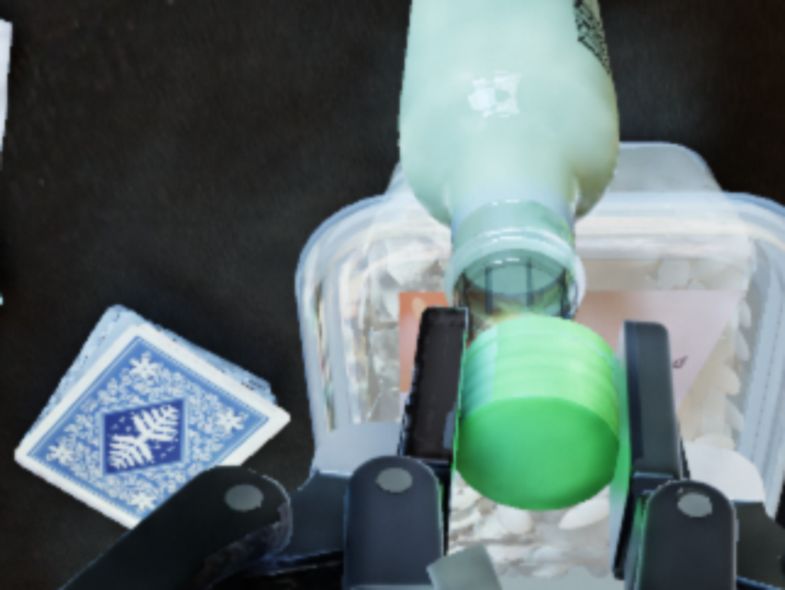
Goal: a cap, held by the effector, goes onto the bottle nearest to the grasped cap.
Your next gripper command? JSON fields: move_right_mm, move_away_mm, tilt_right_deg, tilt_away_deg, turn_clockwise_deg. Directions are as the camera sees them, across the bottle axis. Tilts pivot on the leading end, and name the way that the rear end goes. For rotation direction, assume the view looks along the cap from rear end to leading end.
{"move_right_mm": -3.6, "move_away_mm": 6.5, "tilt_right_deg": 4, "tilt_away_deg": 0, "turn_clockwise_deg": 0}
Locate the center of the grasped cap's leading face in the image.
(540, 376)
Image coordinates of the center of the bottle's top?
(517, 351)
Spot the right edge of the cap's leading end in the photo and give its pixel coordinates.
(622, 376)
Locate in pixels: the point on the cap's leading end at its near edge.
(538, 314)
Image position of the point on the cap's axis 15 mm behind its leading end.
(536, 444)
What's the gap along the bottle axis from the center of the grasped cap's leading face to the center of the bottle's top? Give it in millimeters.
13.7 mm
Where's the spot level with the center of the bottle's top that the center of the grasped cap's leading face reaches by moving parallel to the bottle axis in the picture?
(537, 320)
